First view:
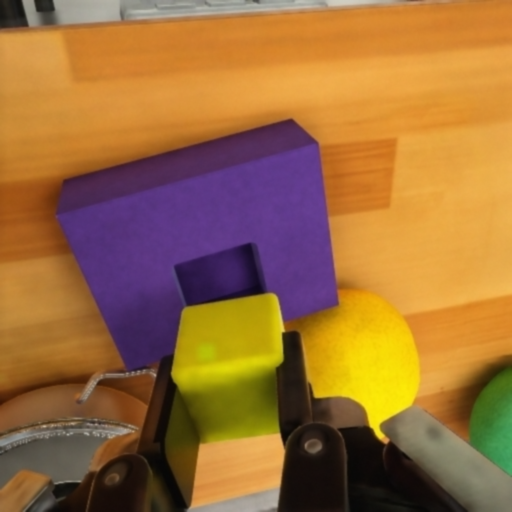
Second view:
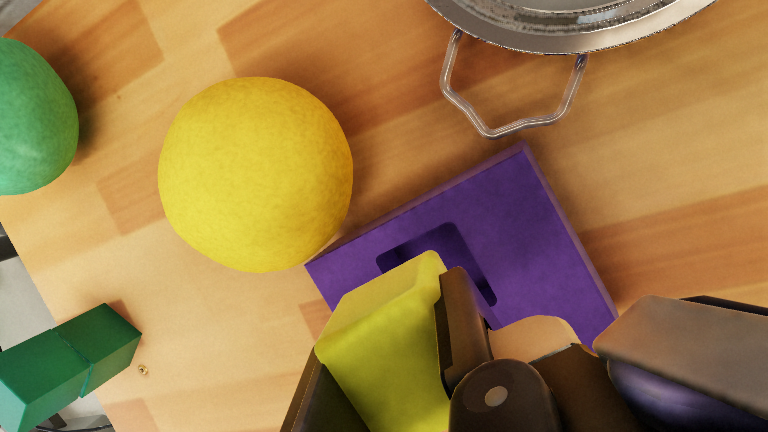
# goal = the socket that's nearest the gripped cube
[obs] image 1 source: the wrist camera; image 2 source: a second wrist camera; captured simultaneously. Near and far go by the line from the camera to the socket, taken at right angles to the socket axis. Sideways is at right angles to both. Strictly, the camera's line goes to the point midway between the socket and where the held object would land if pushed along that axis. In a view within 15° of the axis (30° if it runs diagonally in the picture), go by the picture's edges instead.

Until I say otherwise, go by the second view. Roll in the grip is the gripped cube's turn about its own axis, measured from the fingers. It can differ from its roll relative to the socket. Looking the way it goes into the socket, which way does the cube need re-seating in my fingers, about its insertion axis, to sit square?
Counterclockwise
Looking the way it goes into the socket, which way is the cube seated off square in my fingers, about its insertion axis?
Clockwise
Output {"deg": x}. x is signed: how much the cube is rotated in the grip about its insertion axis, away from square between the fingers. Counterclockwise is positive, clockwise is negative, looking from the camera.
{"deg": -2}
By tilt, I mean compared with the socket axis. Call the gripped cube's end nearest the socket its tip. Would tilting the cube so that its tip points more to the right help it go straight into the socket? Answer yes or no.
yes
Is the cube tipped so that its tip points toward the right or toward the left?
Its tip points toward the left.
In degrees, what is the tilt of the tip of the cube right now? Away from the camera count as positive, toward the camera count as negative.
+10°
